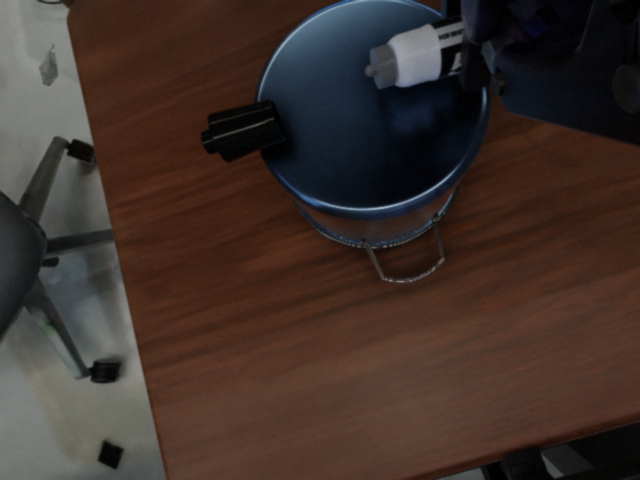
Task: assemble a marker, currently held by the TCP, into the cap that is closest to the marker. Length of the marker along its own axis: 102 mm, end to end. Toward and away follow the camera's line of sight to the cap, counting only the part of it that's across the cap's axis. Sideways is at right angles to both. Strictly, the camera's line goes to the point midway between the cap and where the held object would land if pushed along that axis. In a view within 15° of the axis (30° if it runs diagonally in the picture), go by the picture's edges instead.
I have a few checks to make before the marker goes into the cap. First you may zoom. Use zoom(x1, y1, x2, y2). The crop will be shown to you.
zoom(130, 0, 460, 330)
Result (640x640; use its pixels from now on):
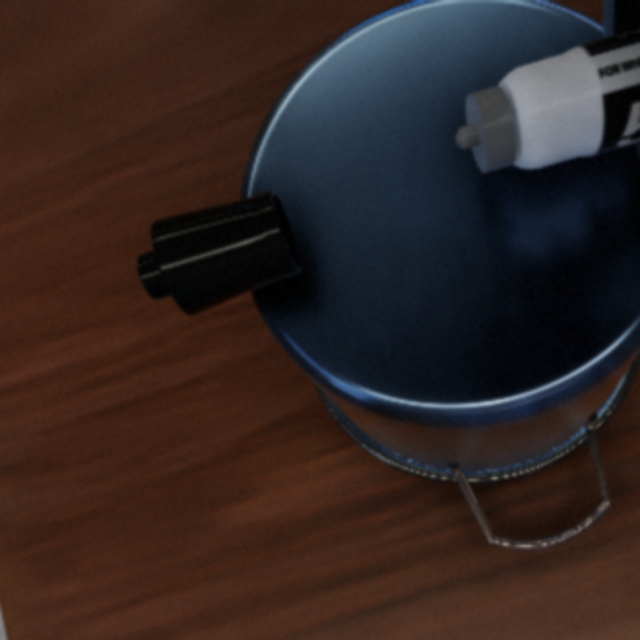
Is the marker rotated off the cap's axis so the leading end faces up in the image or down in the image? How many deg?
2° up
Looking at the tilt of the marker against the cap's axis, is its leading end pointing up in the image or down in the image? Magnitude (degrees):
2° up
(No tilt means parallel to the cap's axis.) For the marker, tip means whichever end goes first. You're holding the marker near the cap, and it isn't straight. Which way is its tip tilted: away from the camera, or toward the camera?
toward
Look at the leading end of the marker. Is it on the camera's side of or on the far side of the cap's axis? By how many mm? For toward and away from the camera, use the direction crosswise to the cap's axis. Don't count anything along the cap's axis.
Can't tell exactly from this view: probably between 13.0 mm to the camera's side and 1.0 mm to the camera's side. I'd look again from closer, or from another side.
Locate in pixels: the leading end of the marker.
(455, 140)
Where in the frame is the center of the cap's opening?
(287, 231)
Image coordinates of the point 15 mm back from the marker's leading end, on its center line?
(539, 115)
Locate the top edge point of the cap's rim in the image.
(274, 192)
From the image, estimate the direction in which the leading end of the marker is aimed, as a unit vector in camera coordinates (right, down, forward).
[-0.96, 0.27, 0.03]
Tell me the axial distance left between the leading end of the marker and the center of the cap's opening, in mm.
33.6
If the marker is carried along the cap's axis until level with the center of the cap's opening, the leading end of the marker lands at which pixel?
(274, 202)
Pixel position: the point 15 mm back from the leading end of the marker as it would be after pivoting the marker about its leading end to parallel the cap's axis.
(540, 111)
